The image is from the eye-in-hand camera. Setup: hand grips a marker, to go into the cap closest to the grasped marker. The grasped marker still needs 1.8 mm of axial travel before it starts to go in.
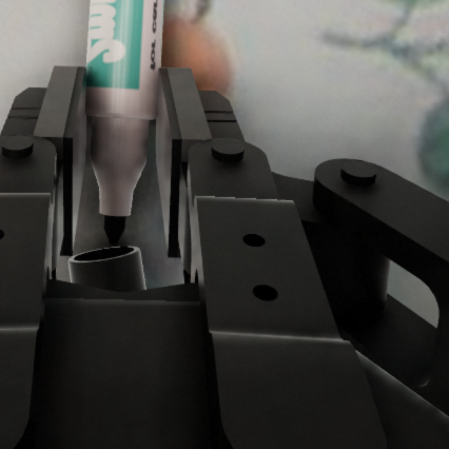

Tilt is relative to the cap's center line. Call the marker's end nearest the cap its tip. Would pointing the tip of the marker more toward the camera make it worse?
No

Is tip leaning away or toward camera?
away

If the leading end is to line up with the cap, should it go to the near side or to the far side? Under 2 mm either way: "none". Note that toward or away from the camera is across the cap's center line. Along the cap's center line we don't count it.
none

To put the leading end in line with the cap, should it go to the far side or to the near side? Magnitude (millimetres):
Far side, 0.3 mm

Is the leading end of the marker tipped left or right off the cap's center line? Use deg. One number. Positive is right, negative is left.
-12

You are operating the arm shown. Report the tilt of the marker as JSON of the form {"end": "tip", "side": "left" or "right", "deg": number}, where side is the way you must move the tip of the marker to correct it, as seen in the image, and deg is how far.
{"end": "tip", "side": "right", "deg": 12}

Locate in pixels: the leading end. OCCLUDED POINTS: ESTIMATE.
(113, 243)

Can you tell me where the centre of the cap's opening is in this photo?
(104, 253)

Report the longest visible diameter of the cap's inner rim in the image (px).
61 px

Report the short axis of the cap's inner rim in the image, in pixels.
10 px

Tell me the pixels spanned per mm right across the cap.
4.8

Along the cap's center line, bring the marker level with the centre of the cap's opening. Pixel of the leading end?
(114, 252)

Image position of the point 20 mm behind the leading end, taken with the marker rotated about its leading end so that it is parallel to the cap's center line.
(99, 146)
